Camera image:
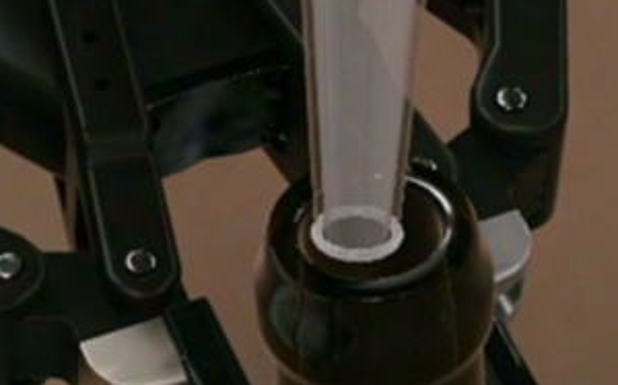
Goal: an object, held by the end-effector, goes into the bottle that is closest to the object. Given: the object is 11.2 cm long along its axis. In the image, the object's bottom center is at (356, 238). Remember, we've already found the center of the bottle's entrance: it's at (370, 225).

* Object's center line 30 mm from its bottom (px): (362, 44)
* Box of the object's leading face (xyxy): [310, 213, 403, 264]
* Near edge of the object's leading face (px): (358, 264)
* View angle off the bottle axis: 46 deg
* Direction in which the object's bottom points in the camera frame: [-0.02, 0.86, 0.51]
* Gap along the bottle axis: 4.0 mm
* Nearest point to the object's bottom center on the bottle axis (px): (369, 204)
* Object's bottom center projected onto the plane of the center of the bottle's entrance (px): (357, 259)

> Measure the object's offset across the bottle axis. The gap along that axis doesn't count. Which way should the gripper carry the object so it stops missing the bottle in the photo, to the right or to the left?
It should carry it to the right.

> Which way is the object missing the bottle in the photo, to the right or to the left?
It's missing it to the left.

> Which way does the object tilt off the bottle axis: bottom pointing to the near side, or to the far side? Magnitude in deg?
Near side, 10 deg

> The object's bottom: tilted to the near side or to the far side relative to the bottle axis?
Near side

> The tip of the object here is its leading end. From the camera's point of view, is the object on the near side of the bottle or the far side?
The near side.

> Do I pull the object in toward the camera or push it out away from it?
Push it out away from the camera, 6.5 mm.

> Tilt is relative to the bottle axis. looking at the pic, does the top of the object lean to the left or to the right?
right

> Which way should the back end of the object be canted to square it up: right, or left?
It should be canted left.
